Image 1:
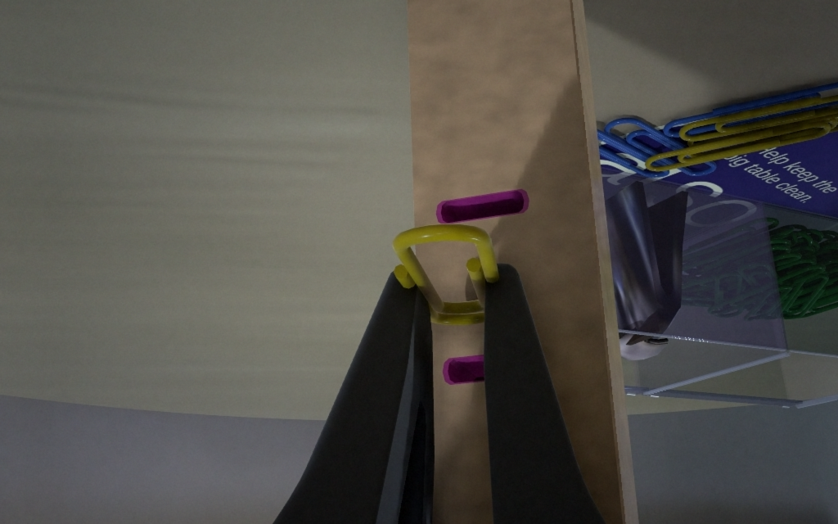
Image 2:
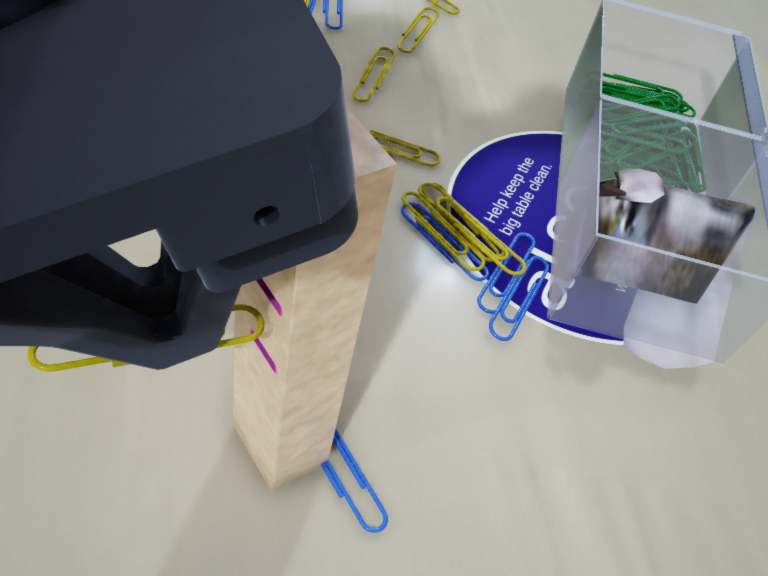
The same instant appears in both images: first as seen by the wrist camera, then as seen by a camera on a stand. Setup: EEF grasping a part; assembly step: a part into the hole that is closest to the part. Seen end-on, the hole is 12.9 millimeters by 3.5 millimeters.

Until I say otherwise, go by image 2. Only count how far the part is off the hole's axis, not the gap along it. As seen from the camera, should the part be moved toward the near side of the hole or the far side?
near
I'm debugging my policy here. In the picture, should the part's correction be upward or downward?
Upward
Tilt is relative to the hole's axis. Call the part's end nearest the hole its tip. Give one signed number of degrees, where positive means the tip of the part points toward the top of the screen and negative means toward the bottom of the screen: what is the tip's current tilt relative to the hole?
-12
